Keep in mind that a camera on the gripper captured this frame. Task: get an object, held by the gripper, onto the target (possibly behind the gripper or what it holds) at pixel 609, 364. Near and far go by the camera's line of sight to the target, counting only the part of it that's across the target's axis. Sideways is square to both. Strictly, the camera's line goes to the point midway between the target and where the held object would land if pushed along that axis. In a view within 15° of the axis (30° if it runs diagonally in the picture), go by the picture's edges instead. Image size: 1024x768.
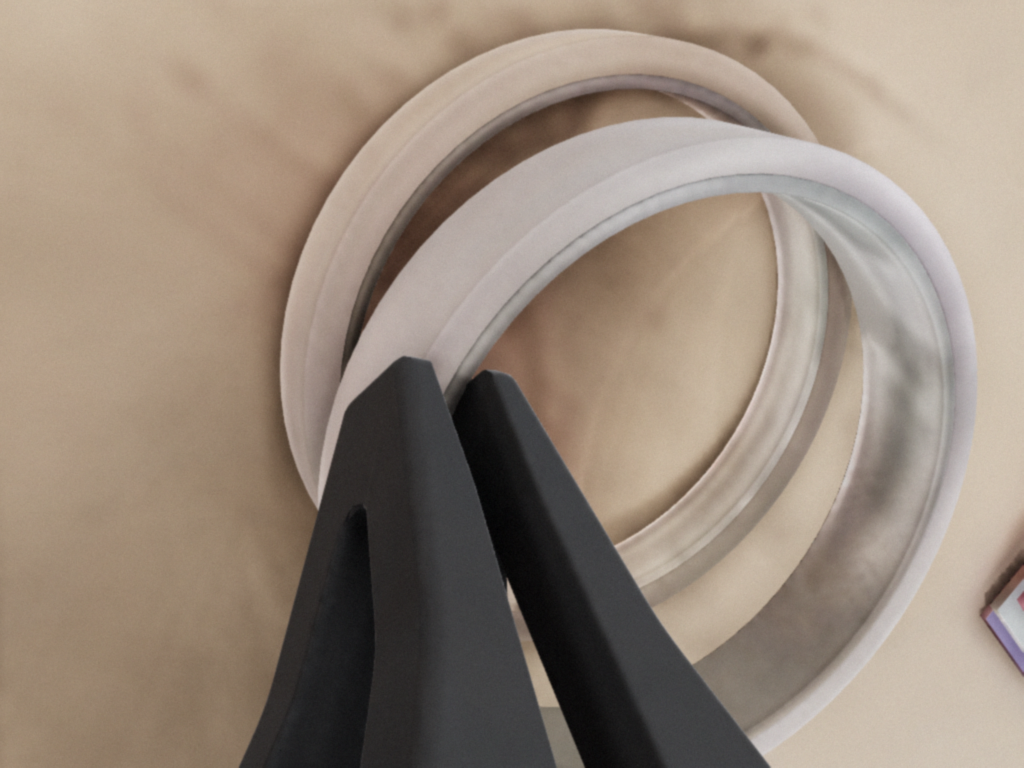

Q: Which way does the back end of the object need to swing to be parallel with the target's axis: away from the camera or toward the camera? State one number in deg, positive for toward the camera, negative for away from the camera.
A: -0.6

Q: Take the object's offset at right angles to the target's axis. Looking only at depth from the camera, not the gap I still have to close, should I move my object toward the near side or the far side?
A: Toward the near side.

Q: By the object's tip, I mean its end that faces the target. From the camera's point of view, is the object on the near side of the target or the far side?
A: The far side.
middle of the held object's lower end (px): [638, 455]
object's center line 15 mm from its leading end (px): [701, 500]
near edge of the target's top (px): [365, 194]
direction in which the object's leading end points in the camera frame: [-0.45, -0.33, 0.83]

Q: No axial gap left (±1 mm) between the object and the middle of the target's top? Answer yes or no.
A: no
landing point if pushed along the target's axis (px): [622, 443]
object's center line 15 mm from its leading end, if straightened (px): [702, 500]
